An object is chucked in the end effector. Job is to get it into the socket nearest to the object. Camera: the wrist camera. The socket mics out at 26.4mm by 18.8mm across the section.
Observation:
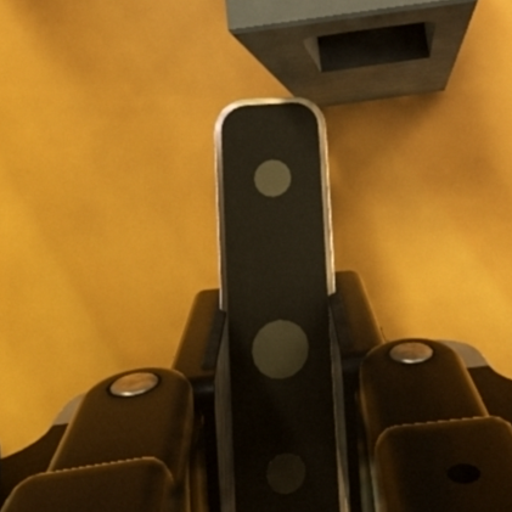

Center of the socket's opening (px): (372, 49)
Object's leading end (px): (270, 102)
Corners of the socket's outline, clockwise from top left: (299, 38), (436, 19), (429, 57), (321, 72)
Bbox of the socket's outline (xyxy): [299, 19, 436, 72]
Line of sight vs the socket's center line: 78 deg
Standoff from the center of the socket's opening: 3.5 mm
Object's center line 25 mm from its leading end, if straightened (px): (285, 249)
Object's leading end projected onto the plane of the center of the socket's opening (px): (268, 82)

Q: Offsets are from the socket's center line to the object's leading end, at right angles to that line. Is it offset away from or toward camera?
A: Away

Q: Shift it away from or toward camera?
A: Toward

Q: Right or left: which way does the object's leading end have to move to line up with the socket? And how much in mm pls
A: 17.5 mm right

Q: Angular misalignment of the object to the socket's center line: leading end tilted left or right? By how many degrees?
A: 3 deg right

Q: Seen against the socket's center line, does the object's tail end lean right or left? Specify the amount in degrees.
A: 3 deg left

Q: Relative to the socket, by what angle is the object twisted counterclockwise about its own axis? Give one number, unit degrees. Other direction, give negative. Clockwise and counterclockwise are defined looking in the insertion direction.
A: -9

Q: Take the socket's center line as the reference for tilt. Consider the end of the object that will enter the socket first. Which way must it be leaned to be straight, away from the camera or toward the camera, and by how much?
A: Away from the camera, 5°

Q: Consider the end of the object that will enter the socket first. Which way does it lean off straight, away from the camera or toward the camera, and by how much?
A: Toward the camera, 5°

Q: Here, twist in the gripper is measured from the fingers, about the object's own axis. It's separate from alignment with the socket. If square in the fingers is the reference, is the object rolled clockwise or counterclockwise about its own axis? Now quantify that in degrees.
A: 0 deg
